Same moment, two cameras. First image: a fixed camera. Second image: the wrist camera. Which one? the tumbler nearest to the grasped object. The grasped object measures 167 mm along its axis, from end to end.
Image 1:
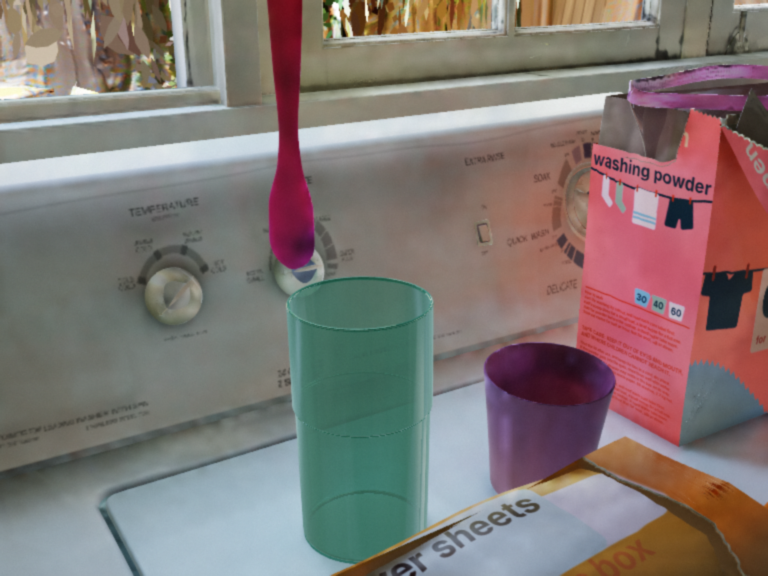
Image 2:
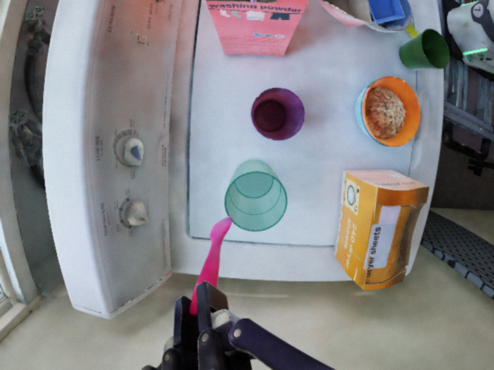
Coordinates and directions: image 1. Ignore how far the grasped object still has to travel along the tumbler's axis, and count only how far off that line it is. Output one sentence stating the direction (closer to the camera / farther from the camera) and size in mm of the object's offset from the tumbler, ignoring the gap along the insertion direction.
The object is 25 mm farther from the camera.
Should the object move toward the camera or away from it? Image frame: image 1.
toward
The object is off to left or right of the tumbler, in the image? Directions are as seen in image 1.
Left
